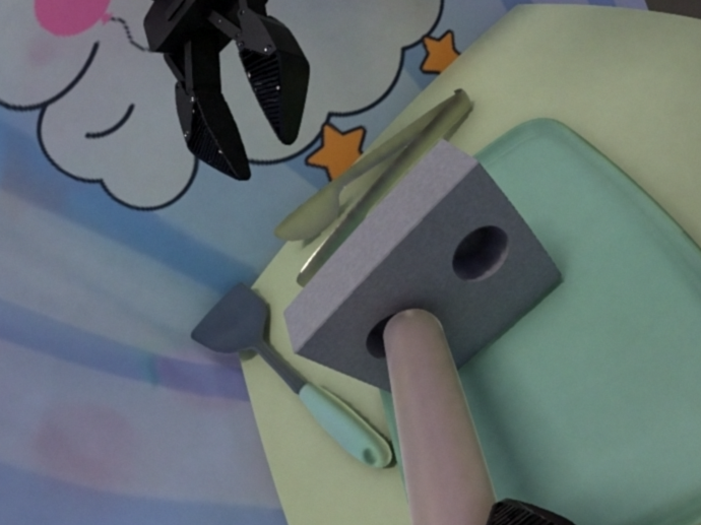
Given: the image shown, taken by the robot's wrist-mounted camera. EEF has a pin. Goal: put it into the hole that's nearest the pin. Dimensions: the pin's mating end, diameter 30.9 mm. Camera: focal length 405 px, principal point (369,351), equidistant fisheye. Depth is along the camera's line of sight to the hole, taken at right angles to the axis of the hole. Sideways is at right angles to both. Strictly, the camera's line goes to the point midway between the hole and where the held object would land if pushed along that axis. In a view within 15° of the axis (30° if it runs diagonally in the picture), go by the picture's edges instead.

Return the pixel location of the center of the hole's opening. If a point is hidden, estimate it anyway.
(396,337)
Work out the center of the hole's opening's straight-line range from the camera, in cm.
21.4 cm
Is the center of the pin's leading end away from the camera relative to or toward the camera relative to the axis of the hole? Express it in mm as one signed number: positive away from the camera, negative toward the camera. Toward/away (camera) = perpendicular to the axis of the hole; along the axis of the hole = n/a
-2.5
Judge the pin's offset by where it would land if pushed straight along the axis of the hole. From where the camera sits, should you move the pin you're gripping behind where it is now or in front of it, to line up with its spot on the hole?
Behind
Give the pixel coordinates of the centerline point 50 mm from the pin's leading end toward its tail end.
(429,402)
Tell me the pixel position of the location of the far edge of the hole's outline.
(406,354)
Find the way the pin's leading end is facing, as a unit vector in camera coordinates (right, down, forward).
[-0.07, -0.64, 0.77]
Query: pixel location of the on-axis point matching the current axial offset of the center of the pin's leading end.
(399,342)
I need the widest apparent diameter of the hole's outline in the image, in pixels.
63 px
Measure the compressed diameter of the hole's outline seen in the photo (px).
43 px
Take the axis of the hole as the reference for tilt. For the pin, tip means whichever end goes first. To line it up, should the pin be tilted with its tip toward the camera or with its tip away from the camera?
Tilt it 12° with its tip toward the camera.
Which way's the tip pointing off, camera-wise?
Away from the camera.
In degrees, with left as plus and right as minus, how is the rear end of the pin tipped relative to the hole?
+10°
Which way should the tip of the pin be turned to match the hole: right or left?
Left
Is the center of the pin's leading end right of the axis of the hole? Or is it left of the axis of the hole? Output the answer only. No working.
Right
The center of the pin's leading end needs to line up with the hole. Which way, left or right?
Left
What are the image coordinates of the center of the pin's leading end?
(412,331)
